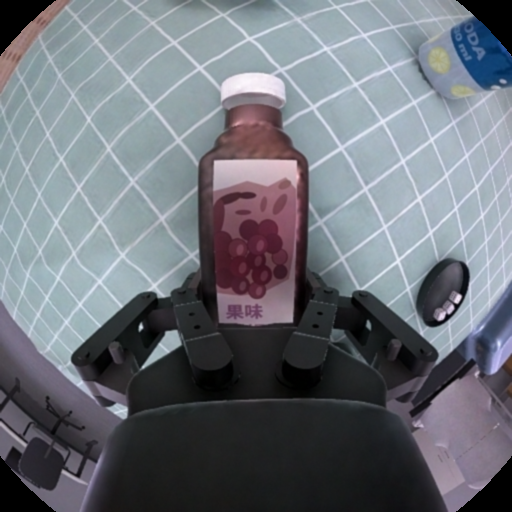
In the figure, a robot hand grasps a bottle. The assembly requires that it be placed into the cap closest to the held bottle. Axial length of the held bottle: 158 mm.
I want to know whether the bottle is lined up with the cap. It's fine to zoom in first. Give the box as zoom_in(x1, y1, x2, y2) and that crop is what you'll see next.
zoom_in(110, 40, 390, 320)
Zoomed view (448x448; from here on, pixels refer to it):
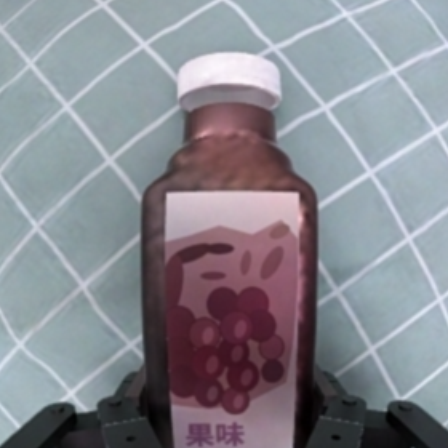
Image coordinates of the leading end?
(229, 122)
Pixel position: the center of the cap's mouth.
(229, 101)
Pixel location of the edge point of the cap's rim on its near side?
(229, 85)
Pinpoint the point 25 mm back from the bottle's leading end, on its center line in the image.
(229, 180)
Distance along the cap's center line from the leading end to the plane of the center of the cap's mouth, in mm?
9.6 mm
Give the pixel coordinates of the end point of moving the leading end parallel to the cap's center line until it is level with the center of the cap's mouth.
(229, 100)
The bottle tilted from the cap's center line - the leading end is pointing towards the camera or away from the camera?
Away
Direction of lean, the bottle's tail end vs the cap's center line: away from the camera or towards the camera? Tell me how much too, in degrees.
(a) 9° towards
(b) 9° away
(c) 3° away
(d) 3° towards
a
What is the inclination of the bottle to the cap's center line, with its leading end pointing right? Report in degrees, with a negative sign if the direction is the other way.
0
